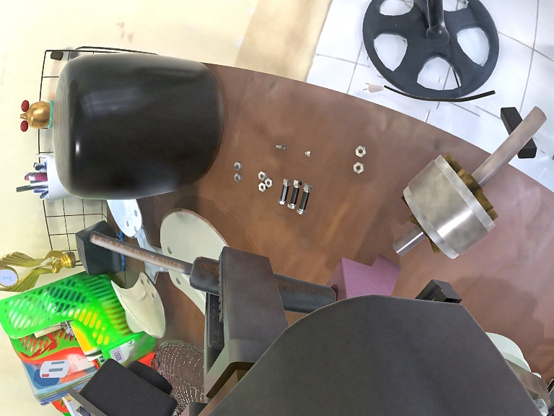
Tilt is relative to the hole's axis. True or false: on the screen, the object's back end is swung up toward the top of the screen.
False

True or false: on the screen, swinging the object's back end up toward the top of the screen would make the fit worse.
False

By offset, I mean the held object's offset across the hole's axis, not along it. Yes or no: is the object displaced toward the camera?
Yes

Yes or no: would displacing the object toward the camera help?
No

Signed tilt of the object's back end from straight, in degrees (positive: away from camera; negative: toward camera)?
-16°

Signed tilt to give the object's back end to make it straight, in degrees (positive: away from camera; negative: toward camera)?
+16°

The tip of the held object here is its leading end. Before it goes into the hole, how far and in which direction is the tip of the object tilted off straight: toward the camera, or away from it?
16° away from the camera
